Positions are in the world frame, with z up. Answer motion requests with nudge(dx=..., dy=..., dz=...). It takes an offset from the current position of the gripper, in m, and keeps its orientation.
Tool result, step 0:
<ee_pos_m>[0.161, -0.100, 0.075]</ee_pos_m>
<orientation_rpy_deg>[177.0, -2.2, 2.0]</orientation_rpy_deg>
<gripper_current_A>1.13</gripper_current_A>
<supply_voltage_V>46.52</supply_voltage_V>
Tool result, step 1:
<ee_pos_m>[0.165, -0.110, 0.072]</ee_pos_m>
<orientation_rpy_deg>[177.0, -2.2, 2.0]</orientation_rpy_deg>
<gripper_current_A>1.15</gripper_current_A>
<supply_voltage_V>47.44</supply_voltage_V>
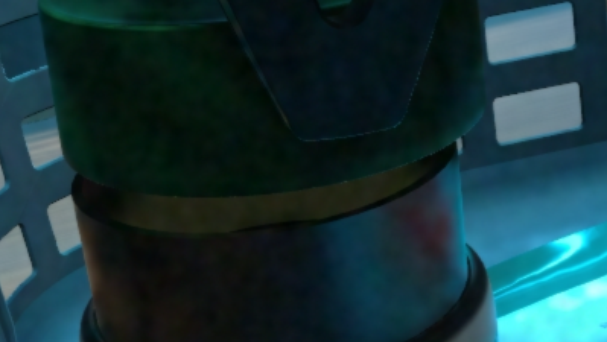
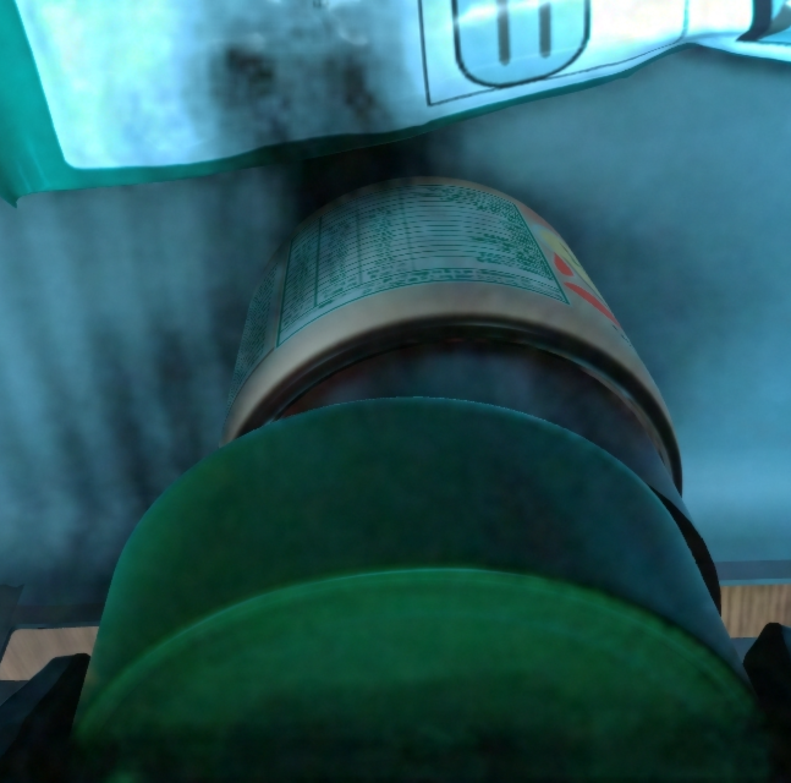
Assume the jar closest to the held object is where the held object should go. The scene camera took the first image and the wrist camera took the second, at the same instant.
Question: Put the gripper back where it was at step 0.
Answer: nudge(dx=-0.004, dy=0.010, dz=0.003)

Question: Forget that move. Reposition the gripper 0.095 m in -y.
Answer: nudge(dx=0.000, dy=-0.095, dz=0.000)
